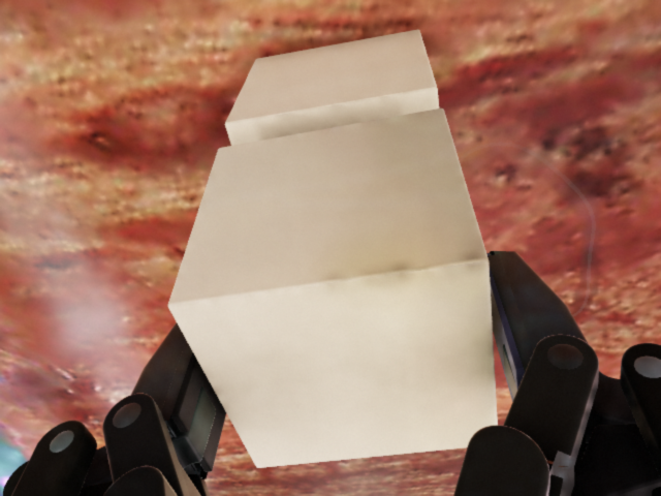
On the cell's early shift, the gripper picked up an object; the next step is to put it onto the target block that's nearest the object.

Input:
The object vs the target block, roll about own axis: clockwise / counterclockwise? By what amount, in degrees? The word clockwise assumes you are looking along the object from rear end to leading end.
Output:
counterclockwise, 1 deg
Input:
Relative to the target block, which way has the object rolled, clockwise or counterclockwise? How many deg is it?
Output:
counterclockwise, 1 deg
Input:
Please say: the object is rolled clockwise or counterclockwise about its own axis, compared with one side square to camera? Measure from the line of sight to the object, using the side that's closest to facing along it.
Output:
counterclockwise
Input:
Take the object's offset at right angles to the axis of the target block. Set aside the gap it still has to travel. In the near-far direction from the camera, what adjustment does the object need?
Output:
Move it nearer the camera.
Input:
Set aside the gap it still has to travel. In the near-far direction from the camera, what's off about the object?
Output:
It's too far from the camera.
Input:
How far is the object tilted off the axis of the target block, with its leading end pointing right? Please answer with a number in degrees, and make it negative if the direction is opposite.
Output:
-1
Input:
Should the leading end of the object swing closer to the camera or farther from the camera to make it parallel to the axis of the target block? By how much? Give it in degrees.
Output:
farther, 5 deg
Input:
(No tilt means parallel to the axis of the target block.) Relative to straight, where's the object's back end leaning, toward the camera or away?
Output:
It's leaning away from the camera.
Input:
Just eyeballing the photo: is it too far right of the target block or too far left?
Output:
It's too far right.
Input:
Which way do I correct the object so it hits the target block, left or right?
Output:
left
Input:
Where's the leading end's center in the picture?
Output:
[348, 217]
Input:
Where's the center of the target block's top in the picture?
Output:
[346, 200]
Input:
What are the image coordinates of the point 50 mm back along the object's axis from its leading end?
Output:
[349, 350]
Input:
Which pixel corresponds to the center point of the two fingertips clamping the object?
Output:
[351, 288]
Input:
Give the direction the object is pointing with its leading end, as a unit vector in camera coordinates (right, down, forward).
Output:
[0.02, -0.64, 0.77]
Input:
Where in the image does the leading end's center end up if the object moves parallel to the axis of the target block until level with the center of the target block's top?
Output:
[349, 203]
